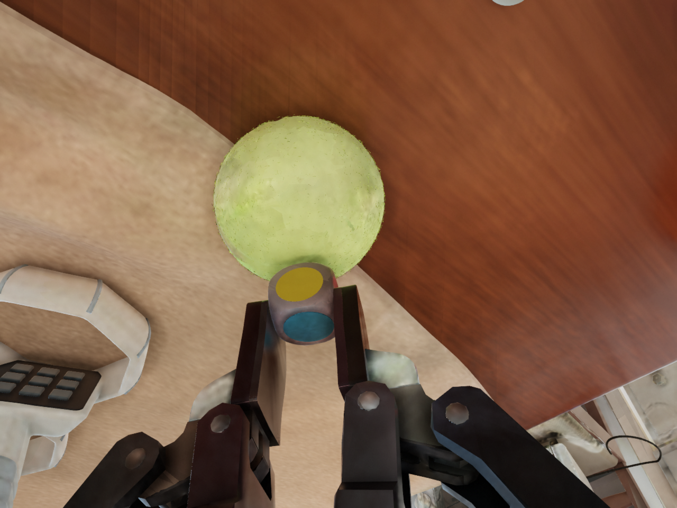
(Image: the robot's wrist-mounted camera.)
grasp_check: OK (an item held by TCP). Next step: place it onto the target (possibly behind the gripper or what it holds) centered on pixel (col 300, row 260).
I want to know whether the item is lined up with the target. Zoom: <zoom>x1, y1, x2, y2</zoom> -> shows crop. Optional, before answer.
<zoom>230, 200, 370, 340</zoom>
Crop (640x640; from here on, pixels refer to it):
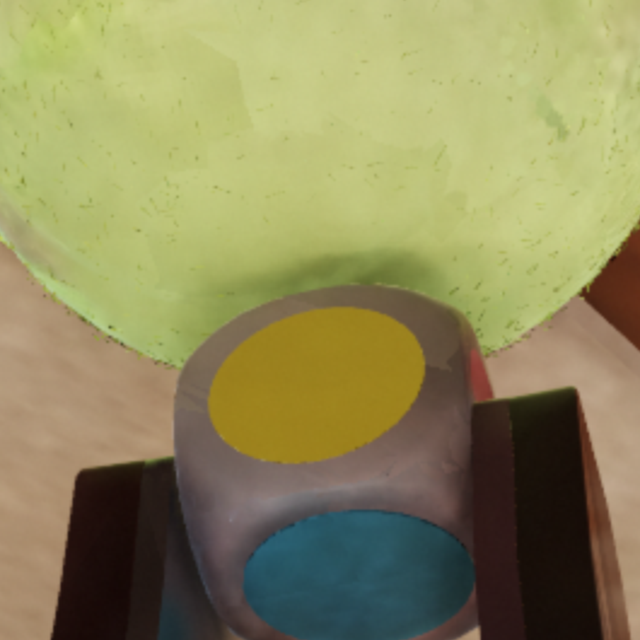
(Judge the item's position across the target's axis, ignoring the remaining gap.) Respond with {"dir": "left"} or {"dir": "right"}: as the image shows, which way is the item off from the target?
{"dir": "right"}
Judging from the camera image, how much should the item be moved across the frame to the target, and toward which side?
2.0 mm toward the left
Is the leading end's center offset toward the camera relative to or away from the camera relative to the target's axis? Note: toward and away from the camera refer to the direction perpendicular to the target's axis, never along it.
Away
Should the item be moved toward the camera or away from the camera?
toward the camera
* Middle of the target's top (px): (319, 275)
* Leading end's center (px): (348, 376)
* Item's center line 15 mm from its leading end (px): (351, 536)
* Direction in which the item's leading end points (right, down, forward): [-0.06, -0.67, 0.74]
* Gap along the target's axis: 8.0 mm
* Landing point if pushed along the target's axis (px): (347, 299)
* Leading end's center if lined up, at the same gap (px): (319, 351)
